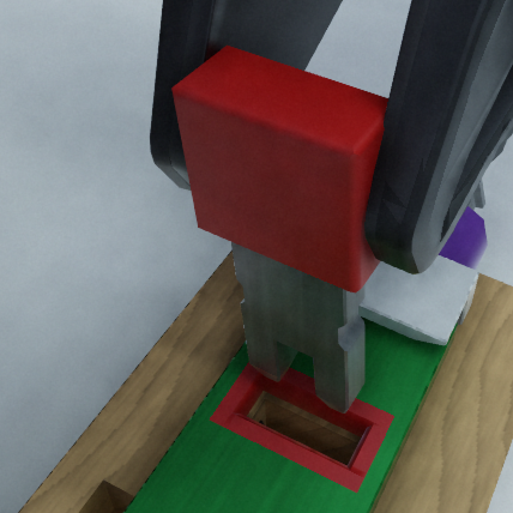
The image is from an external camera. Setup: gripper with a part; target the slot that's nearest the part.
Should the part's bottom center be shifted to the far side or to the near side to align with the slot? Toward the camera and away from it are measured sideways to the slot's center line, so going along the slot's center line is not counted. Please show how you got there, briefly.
Bottom at (307, 388), slot at (303, 417)
Gap along the axis ≈ 2.6 mm
Pushed straight in, it lands at (307, 397)
Its miss has a component of 20.3 px to the far side
Scale that way ≈ 6.58 px/mm
Offset = 20.3 / 6.58 = 3.1 mm
So: near side

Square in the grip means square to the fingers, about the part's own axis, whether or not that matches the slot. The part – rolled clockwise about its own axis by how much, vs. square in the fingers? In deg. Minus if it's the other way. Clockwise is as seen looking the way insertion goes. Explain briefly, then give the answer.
Across its bottom, its midline runs from (265, 368) to (352, 409)
Square in the fingers, that would run from (264, 369) to (352, 407)
So it's rolled about 2° clockwise
So: 2

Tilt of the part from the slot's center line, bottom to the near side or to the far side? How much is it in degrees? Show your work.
If it were straight, the part would be seen about 29° from end-on
It's seen about 33° from end-on
Its top leans 33 - 29 = 4° to the far side, so its bottom points to the near side
So: near side, 4 deg

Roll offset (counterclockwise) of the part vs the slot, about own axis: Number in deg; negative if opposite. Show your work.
Across its bottom, its midline runs from (265, 368) to (352, 409)
Matched to the slot, that would run from (264, 369) to (353, 407)
So it's rolled about 3° clockwise
So: -3

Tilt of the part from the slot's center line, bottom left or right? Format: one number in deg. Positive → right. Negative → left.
3

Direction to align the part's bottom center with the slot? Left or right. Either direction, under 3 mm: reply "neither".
neither
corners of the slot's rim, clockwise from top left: (262, 373), (369, 424), (348, 465), (237, 411)
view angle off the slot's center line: 27 deg
